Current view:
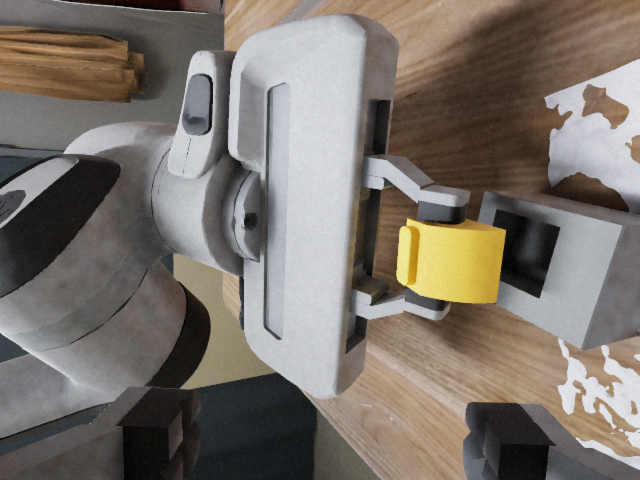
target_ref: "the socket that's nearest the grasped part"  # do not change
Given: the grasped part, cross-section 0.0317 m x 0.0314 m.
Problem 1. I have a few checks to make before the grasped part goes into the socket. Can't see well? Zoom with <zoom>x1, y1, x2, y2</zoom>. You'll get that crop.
<zoom>380, 170, 620, 410</zoom>
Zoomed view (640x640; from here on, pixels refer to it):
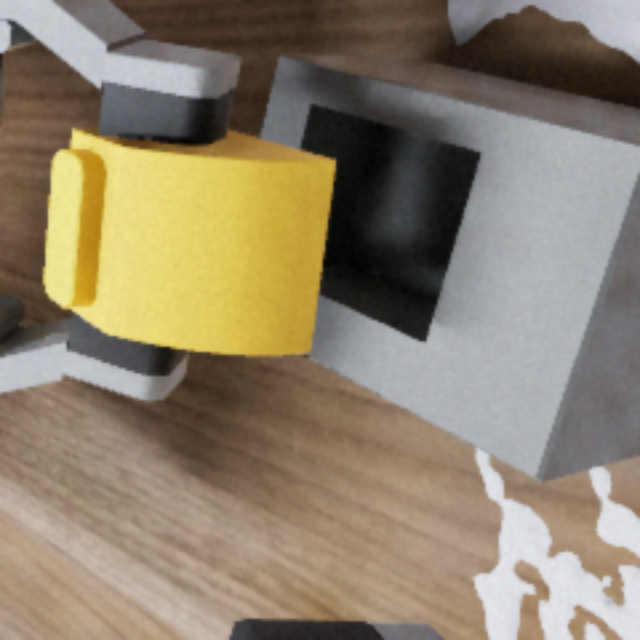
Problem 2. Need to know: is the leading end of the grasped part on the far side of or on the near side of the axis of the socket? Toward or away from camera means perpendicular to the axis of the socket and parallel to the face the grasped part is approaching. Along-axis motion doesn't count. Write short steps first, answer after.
Leading end at (260, 232), socket at (365, 217)
Gap along the axis ≈ 20.3 mm
Pushed straight in, it lands at (339, 226)
Its miss has a component of 26.3 px to the far side
Scale that way ≈ 4.99 px/mm
Offset = 26.3 / 4.99 = 5.3 mm
So: Far side
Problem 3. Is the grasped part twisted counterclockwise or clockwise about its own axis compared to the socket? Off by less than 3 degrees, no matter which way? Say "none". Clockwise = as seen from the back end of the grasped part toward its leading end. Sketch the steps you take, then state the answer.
Across its leading end, its midline runs from (250, 320) to (271, 141)
Matched to the socket, that would run from (245, 317) to (277, 143)
So it's rolled about 5° counterclockwise
So: Counterclockwise
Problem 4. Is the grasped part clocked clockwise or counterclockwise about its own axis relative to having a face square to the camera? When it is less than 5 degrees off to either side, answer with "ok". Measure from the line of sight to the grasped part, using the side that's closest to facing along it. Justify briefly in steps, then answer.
Across its leading end, its midline runs from (250, 320) to (271, 141)
Square to the camera, that would run from (267, 325) to (253, 140)
So it's rolled about 17° clockwise
So: Clockwise
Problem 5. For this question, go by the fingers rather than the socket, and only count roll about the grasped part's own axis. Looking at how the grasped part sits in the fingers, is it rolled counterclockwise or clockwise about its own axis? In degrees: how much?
6 degrees counterclockwise
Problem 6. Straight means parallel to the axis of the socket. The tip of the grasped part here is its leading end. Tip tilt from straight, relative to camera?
12° toward the camera.
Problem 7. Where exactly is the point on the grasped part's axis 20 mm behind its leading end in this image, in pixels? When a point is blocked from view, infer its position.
(157, 238)
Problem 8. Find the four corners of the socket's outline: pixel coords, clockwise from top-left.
(311, 103), (481, 152), (425, 343), (269, 271)
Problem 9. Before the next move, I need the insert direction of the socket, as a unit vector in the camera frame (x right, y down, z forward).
[0.89, -0.03, 0.46]
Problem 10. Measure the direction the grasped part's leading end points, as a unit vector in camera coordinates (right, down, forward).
[0.96, -0.03, 0.27]
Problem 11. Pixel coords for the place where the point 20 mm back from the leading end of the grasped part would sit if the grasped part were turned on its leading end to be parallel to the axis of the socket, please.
(174, 238)
